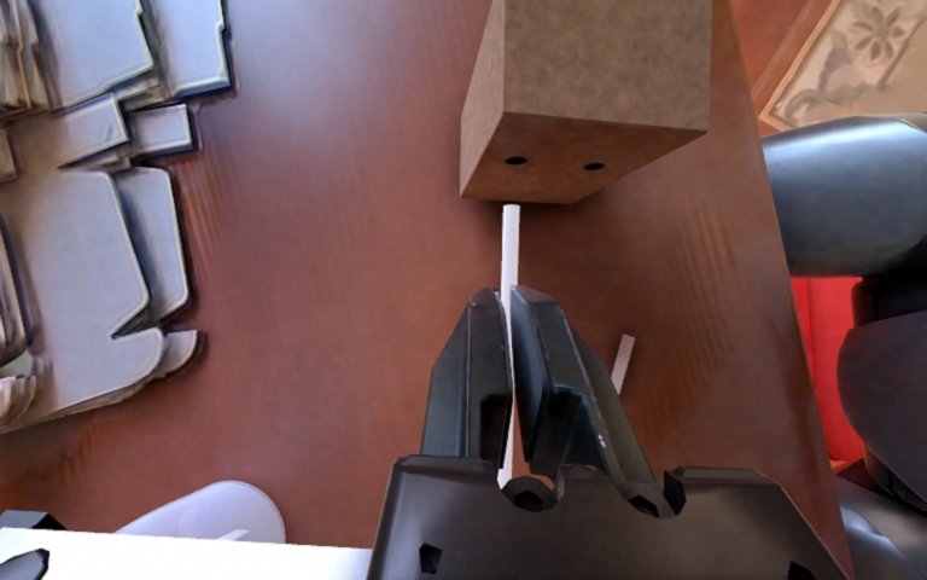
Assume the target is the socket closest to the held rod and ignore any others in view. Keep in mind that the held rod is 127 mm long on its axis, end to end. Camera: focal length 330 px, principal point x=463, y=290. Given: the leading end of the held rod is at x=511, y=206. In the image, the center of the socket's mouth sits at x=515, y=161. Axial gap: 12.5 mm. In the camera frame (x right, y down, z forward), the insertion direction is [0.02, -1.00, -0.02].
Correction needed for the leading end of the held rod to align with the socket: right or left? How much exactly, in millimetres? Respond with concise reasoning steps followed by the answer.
Leading end at x=511, y=206, socket at x=515, y=161
Gap along the axis ≈ 12.5 mm
Pushed straight in, it lands at x=512, y=166
Its miss has a component of 3.6 px left
Scale that way ≈ 3.23 px/mm
Offset = 3.6 / 3.23 = 1.1 mm
Final answer: Right, 1.1 mm
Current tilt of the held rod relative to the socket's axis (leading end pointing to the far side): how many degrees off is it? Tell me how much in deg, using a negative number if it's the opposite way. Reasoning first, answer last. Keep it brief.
If it were straight, the held rod would be seen about 77° from end-on
It's seen about 81° from end-on
Its rear end leans 81 - 77 = 4° to the far side, so its leading end points to the near side
Final answer: -4
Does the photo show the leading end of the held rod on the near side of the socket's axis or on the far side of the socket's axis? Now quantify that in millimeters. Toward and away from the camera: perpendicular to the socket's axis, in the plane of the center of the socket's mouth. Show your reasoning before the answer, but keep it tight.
Leading end at x=511, y=206, socket at x=515, y=161
Gap along the axis ≈ 12.5 mm
Pushed straight in, it lands at x=512, y=166
Its miss has a component of 5.5 px to the far side
Scale that way ≈ 1.17 px/mm
Offset = 5.5 / 1.17 = 4.7 mm
Final answer: Far side, 4.7 mm
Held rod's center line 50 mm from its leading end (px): x=507, y=358
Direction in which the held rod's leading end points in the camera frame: [0.01, -1.00, -0.09]
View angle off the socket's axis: 70°
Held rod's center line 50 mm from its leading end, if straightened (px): x=508, y=361
